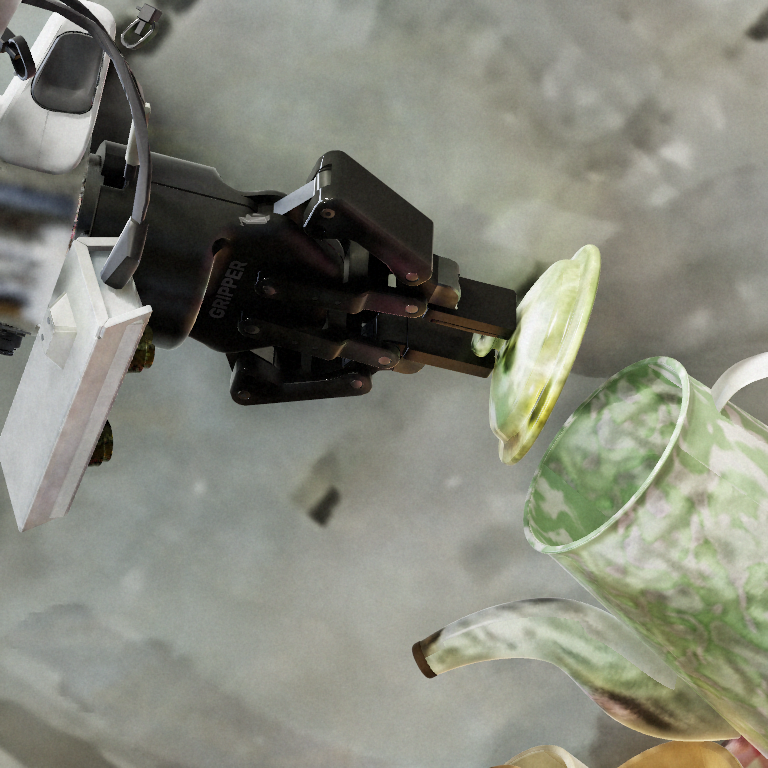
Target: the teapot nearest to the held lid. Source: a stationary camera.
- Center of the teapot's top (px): (603, 452)
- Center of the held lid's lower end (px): (553, 356)
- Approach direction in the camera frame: [0.74, 0.57, 0.35]
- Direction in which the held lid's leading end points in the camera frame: [0.92, 0.37, 0.12]
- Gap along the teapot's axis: 35 mm
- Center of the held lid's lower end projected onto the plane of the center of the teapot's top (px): (615, 405)
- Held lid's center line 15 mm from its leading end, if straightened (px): (526, 335)

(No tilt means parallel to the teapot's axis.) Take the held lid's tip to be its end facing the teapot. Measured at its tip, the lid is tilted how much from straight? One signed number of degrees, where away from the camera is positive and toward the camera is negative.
-13°

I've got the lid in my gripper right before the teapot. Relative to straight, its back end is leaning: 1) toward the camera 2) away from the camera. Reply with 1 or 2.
2

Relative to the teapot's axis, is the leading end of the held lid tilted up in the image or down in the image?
Up

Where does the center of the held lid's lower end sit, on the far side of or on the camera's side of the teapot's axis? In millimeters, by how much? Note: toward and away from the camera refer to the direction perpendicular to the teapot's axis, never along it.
Far side, 19 mm

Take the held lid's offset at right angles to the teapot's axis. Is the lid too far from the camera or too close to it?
Too far from the camera, by 19 mm.
